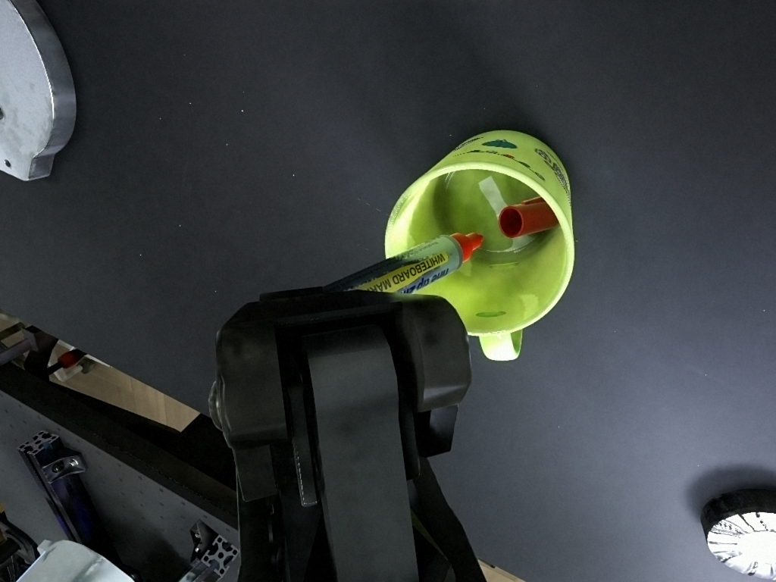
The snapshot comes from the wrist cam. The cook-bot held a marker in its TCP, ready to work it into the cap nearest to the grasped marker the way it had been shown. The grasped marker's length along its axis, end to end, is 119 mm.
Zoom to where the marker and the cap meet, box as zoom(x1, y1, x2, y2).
zoom(410, 150, 560, 300)
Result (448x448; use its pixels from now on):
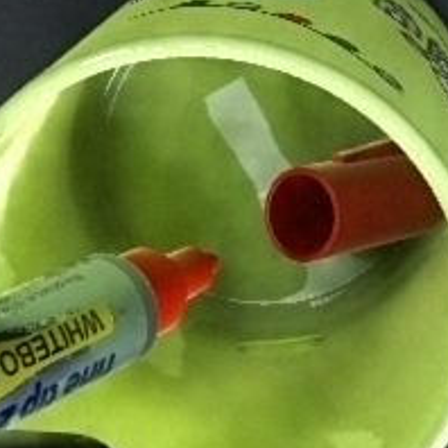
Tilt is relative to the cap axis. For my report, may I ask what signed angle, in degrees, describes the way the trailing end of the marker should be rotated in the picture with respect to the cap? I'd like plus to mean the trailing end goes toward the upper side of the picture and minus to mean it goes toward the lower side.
+9°
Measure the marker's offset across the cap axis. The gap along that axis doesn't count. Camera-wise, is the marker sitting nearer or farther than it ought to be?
nearer
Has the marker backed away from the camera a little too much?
No
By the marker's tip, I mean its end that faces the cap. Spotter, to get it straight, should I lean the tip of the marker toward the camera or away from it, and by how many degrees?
Toward the camera, 6°
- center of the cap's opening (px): (300, 215)
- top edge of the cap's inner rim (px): (293, 174)
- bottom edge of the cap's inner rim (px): (308, 255)
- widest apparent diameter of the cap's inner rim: 82 px
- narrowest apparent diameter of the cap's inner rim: 64 px
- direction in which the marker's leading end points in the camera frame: [0.72, -0.36, 0.59]
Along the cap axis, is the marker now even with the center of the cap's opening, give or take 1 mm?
no
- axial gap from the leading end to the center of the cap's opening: 30.5 mm
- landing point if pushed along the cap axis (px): (336, 231)
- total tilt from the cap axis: 11°
